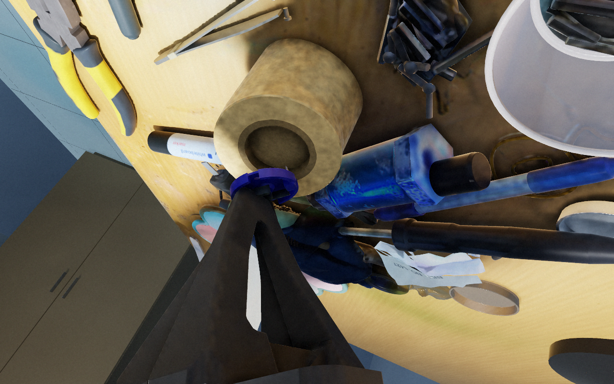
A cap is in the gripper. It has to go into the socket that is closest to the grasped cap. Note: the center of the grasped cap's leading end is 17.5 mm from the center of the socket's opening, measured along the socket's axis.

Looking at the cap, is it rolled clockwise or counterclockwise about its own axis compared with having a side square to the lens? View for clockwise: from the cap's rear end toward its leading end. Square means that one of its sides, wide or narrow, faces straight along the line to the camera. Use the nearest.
counterclockwise

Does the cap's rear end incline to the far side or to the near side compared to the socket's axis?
far side

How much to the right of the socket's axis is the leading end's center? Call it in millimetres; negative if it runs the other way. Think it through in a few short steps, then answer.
Leading end at (262, 175), socket at (277, 153)
Gap along the axis ≈ 17.5 mm
Pushed straight in, it lands at (270, 148)
Its miss has a component of 7.3 px left
Scale that way ≈ 2.26 px/mm
Offset = 7.3 / 2.26 = 3.2 mm
Final answer: -3.2

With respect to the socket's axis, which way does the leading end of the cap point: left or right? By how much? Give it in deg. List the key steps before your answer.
Leading end at (262, 175)
10 mm back along its center line: (265, 196)
If it were straight, that would be at (256, 192)
The difference has a component of 10.5 px right
At about 2.55 px/mm, that's 10.5 / 2.55 = 4.1 mm
Its rear end leans asin(4.1 / 10) = 24° that way, so its leading end points left
Final answer: left, 24°

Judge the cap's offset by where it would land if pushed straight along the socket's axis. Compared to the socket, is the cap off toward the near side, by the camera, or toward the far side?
Toward the near side, 1.6 mm.

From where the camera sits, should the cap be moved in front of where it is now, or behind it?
behind

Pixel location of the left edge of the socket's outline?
(244, 142)

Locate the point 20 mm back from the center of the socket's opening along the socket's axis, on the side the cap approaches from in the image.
(267, 184)

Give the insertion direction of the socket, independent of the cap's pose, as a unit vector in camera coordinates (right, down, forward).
[0.14, -0.71, 0.69]

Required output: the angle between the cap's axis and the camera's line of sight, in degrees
61°
